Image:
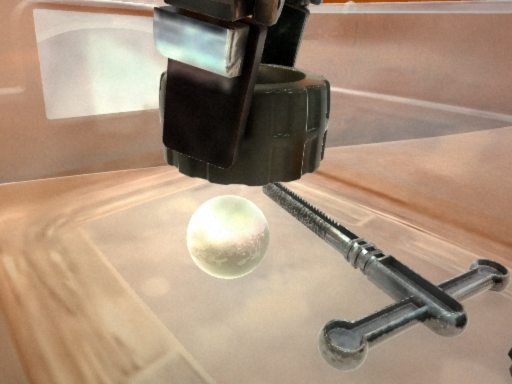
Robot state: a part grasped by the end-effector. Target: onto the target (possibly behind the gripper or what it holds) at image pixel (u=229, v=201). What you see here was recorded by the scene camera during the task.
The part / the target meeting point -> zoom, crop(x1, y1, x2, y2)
crop(60, 20, 340, 300)
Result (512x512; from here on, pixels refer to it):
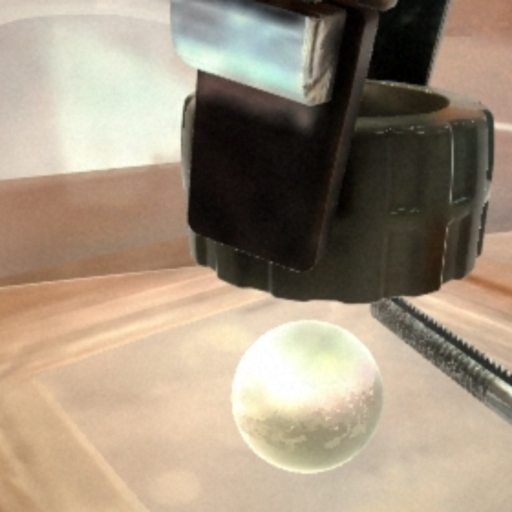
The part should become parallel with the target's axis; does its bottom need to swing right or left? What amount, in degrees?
1 deg left
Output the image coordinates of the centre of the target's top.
(310, 331)
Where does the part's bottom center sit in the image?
(336, 241)
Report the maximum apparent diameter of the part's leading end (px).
291
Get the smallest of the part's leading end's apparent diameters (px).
110
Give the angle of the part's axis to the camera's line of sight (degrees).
68
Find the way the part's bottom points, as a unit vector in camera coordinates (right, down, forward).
[-0.04, 0.88, 0.47]
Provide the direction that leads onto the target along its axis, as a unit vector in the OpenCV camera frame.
[-0.06, 0.88, 0.47]
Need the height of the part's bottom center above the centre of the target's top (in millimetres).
22.8
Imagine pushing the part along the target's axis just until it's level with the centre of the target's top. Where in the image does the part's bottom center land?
(331, 334)
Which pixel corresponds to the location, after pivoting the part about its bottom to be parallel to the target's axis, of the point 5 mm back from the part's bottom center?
(337, 219)
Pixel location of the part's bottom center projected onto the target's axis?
(312, 239)
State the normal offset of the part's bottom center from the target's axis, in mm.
5.1
